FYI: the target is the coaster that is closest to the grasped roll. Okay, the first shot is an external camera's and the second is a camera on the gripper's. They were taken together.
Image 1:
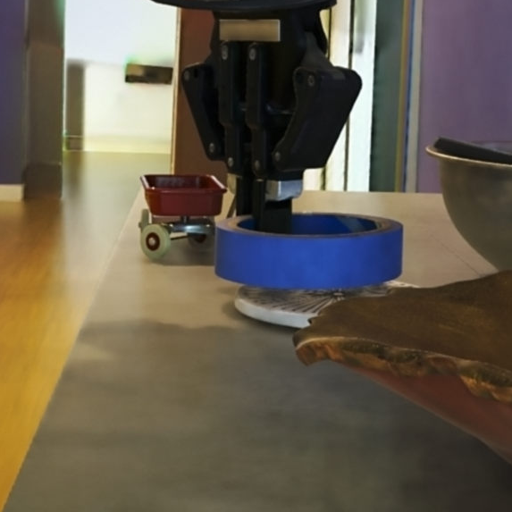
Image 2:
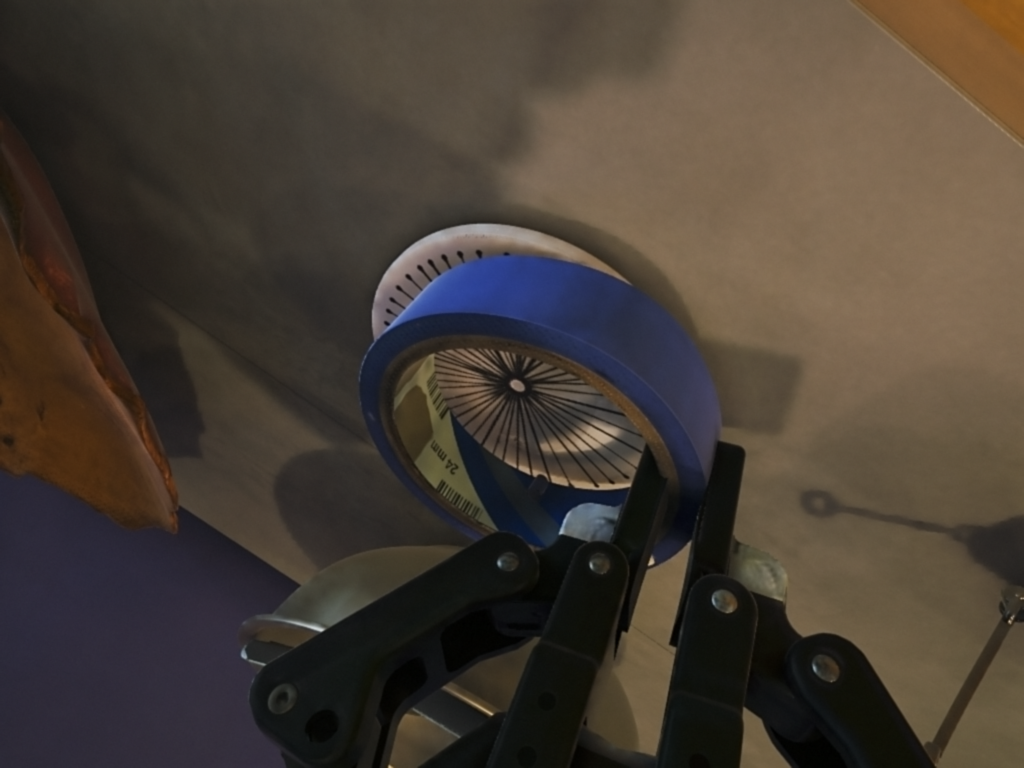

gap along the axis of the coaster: 9.8 mm
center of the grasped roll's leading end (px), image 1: (309, 271)
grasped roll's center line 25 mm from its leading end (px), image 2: (517, 464)
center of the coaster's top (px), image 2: (515, 385)
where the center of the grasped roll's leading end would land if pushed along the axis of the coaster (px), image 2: (562, 379)
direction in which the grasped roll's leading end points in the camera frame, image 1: [-0.01, 1.00, 0.08]
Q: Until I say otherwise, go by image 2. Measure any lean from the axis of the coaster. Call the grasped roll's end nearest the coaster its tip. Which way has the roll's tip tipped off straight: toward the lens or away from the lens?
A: Away from the lens, by 2°.
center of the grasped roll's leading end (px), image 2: (550, 401)
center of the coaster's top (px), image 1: (339, 294)
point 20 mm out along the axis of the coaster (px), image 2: (488, 430)
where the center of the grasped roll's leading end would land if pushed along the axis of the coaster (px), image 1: (308, 290)
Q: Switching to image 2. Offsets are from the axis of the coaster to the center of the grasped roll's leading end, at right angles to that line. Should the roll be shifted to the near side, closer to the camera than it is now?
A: No
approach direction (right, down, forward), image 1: [-0.04, 1.00, 0.08]
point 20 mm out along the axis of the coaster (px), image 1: (340, 255)
